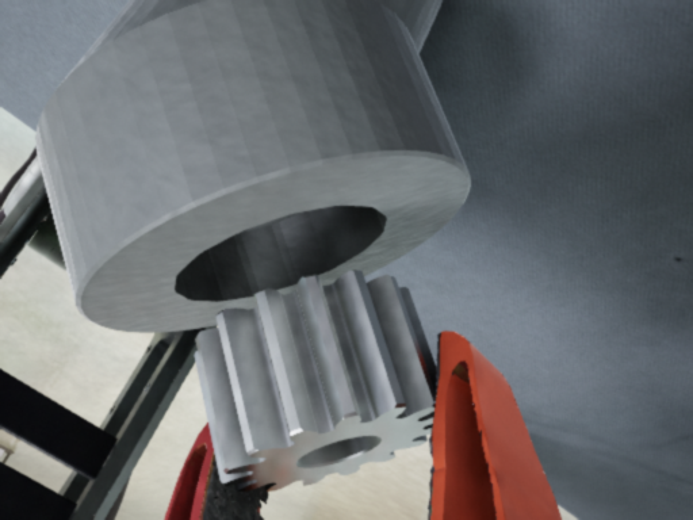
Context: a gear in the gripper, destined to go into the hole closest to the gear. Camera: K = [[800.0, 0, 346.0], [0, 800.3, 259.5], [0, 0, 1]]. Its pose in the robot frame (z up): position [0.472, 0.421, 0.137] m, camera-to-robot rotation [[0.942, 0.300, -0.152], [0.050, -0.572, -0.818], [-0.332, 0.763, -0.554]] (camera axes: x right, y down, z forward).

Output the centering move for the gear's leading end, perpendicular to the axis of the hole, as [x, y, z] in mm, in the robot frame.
[0.3, 0.1, -0.2]

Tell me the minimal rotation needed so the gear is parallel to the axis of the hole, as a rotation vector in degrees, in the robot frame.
[8, 4, -5]

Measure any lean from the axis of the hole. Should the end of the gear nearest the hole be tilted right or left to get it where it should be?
left

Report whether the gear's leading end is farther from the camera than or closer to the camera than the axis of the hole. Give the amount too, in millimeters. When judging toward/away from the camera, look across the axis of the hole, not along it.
Farther, 0.1 mm

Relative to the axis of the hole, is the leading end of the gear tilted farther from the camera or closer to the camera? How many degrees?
Farther, 10 degrees

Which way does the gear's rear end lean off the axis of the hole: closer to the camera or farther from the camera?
Closer

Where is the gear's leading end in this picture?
(303, 325)

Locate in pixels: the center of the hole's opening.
(282, 257)

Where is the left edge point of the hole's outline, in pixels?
(176, 293)

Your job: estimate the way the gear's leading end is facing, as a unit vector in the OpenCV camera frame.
[-0.27, -0.86, 0.44]

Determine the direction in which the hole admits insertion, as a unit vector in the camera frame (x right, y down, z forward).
[-0.33, -0.90, 0.28]

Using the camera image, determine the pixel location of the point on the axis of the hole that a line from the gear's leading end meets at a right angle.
(305, 324)

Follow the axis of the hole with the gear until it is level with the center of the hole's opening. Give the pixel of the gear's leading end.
(280, 258)
